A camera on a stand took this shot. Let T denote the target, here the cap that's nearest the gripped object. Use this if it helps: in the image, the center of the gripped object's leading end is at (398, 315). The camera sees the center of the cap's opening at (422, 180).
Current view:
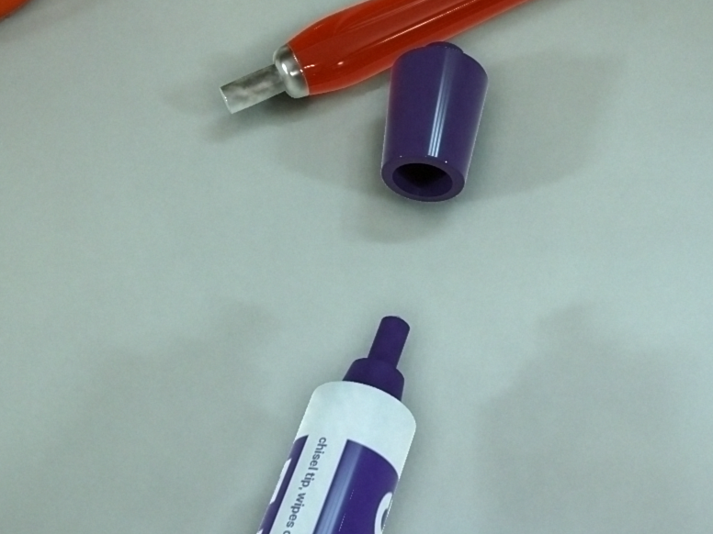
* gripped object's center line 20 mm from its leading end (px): (362, 416)
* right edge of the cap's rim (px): (452, 185)
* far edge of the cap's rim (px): (419, 196)
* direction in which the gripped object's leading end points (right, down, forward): [0.29, -0.78, 0.56]

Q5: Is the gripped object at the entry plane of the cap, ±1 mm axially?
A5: no
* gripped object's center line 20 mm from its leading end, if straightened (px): (379, 429)
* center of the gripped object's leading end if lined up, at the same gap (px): (396, 334)
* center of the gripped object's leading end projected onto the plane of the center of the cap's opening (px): (425, 157)

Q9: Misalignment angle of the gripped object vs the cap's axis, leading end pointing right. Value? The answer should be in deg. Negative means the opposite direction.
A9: 8

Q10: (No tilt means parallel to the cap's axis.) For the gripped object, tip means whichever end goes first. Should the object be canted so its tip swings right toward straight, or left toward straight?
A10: Left

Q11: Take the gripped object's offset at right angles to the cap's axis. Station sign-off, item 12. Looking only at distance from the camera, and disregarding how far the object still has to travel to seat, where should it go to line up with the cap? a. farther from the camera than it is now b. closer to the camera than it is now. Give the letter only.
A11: a

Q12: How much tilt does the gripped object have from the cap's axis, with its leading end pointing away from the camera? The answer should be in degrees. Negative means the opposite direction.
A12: 9

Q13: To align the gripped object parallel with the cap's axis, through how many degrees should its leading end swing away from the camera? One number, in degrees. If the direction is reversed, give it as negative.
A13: -9
